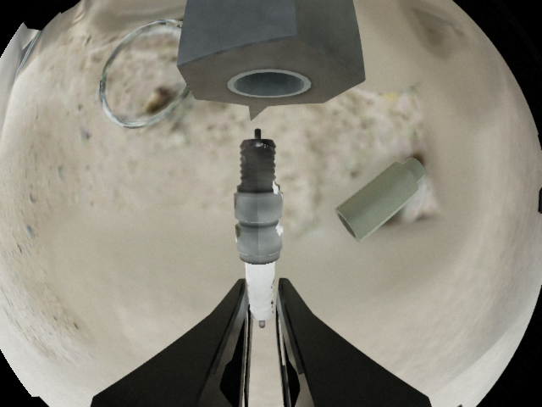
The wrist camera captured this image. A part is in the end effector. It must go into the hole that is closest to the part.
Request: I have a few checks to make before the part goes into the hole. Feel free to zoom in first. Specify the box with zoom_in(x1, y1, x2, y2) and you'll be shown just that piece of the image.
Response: zoom_in(100, 60, 360, 320)
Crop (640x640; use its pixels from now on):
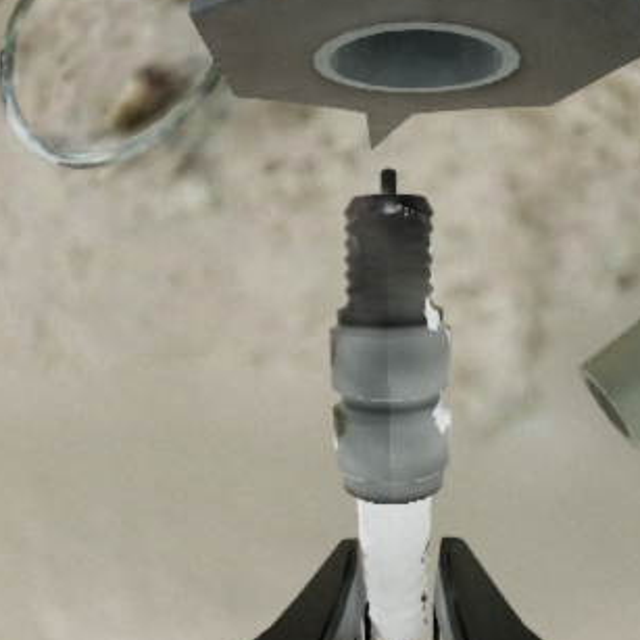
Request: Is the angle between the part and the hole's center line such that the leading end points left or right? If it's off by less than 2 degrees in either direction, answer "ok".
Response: ok
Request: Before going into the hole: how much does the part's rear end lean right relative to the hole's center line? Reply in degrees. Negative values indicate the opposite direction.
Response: 0
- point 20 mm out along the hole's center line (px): [417, 215]
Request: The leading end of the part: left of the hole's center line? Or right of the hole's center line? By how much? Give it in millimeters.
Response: left, 3.9 mm
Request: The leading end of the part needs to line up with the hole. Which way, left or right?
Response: right
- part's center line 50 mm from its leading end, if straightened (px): [393, 488]
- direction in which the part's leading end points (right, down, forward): [0.00, -0.98, -0.20]
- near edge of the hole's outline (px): [419, 29]
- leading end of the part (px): [388, 167]
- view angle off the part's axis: 81 degrees
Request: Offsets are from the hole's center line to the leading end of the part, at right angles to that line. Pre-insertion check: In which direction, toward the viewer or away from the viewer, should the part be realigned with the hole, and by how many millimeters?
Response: Toward the viewer, 11.6 mm
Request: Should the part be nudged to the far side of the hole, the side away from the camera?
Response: No
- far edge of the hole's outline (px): [414, 88]
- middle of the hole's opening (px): [416, 63]
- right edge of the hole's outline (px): [503, 66]
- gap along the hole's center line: 12.1 mm
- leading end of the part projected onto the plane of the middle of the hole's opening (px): [388, 89]
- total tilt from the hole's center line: 0 degrees
